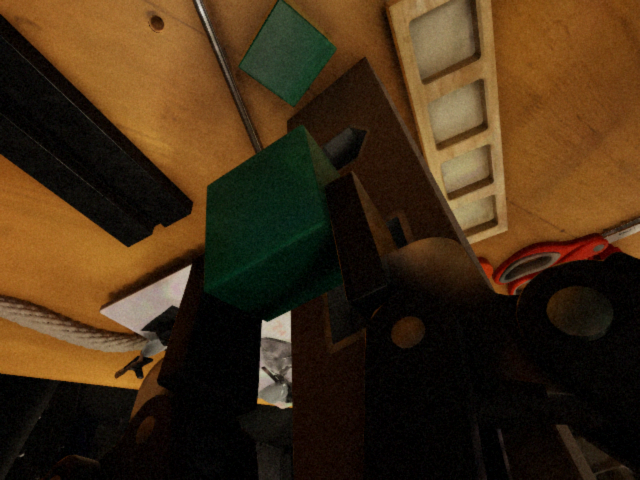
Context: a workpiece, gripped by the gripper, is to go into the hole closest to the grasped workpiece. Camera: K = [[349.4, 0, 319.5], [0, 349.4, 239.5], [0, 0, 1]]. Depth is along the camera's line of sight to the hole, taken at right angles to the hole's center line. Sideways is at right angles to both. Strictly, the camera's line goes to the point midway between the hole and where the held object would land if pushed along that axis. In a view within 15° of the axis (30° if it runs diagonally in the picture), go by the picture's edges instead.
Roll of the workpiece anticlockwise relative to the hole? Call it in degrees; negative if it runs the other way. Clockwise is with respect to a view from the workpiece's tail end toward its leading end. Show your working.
Across its leading end, its midline runs from (262, 269) to (357, 223)
Matched to the hole, that would run from (262, 269) to (357, 223)
So it's rolled about 0°
Answer: 0

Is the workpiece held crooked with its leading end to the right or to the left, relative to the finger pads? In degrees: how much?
0 degrees

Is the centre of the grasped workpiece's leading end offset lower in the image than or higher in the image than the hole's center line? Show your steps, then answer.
Leading end at (307, 247), hole at (366, 276)
Gap along the axis ≈ 25.7 mm
Pushed straight in, it lands at (358, 288)
Its miss has a component of 14.3 px toward the bottom of the picture
Scale that way ≈ 3.08 px/mm
Offset = 14.3 / 3.08 = 4.6 mm
Answer: Lower

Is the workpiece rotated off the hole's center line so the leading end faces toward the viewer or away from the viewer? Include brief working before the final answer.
If it were straight, the workpiece would be seen about 55° from end-on
It's seen about 43° from end-on
Its tail end leans 55 - 43 = 12° toward the viewer, so its leading end points away from the viewer
Answer: Away
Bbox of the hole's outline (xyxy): [323, 215, 427, 344]
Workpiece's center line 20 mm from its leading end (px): (264, 211)
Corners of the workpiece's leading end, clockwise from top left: (258, 225), (343, 179), (373, 277), (267, 322)
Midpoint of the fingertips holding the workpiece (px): (290, 233)
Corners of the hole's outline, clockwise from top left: (323, 259), (397, 215), (427, 300), (332, 344)
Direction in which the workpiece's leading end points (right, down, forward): [0.49, 0.45, 0.75]
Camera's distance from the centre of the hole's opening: 11.5 cm
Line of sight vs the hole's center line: 45 degrees
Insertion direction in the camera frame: [0.62, 0.53, 0.58]
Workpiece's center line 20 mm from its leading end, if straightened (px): (255, 206)
